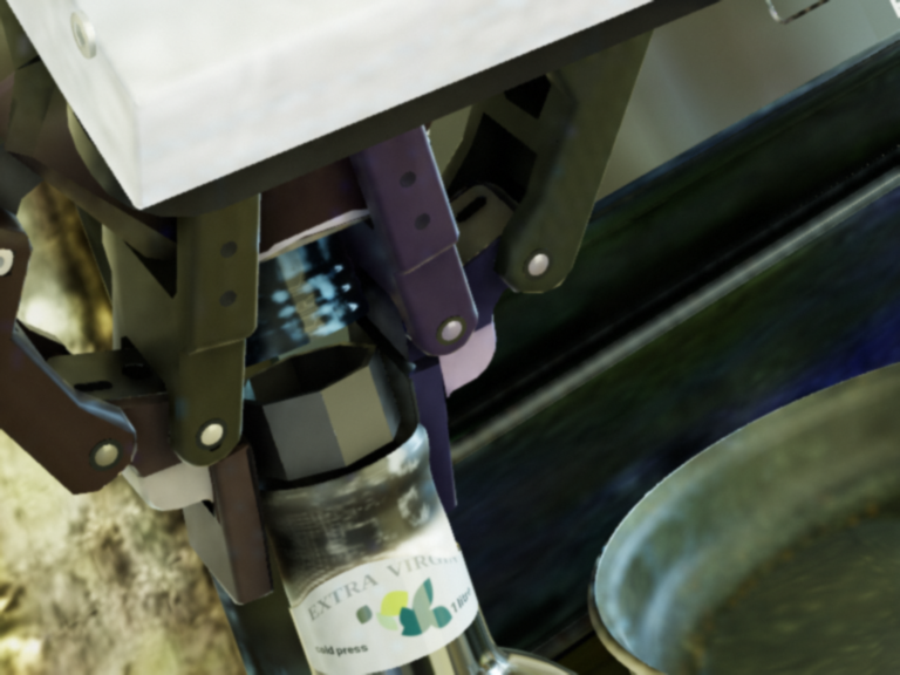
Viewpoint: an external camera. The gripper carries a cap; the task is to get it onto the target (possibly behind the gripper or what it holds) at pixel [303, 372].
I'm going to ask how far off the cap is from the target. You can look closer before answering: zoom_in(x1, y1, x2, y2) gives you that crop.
zoom_in(160, 230, 450, 520)
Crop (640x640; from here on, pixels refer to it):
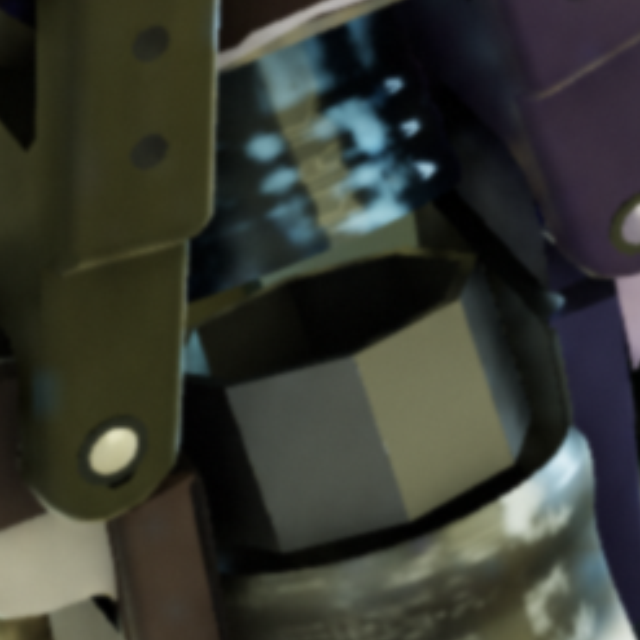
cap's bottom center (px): (271, 250)
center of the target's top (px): (316, 315)
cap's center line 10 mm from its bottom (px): (224, 132)
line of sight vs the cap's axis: 84°
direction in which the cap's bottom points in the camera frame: [0.36, 0.93, 0.12]
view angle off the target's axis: 74°
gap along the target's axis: 5.3 mm
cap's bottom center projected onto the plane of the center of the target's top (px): (292, 312)

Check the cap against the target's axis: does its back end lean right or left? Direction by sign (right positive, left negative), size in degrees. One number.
-3

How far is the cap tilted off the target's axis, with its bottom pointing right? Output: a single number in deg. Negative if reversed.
3

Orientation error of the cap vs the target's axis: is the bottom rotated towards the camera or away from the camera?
towards

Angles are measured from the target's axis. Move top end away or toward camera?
toward

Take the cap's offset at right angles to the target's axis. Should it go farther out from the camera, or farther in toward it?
Farther in toward the camera, 2.9 mm.

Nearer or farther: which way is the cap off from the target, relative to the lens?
Farther
